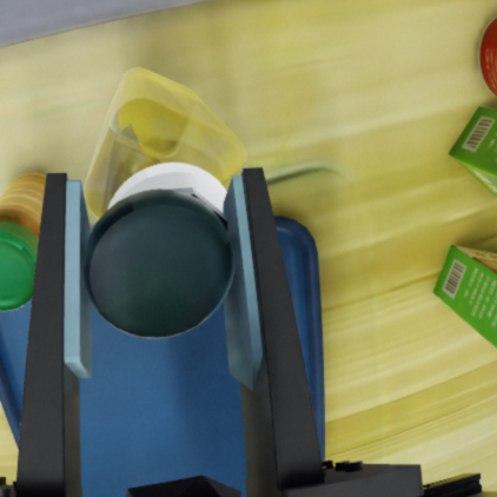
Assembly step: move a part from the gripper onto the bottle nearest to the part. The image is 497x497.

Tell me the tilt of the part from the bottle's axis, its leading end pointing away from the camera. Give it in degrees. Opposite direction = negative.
+5
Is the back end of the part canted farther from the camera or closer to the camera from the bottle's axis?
closer
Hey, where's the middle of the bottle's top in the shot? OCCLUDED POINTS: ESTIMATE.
(174, 249)
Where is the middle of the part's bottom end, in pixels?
(157, 259)
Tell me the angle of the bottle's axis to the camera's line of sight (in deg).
23°
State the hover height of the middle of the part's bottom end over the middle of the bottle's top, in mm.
4.2 mm
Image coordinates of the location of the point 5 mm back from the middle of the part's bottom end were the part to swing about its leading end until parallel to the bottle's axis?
(158, 269)
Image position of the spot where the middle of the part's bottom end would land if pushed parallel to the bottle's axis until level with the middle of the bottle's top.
(156, 252)
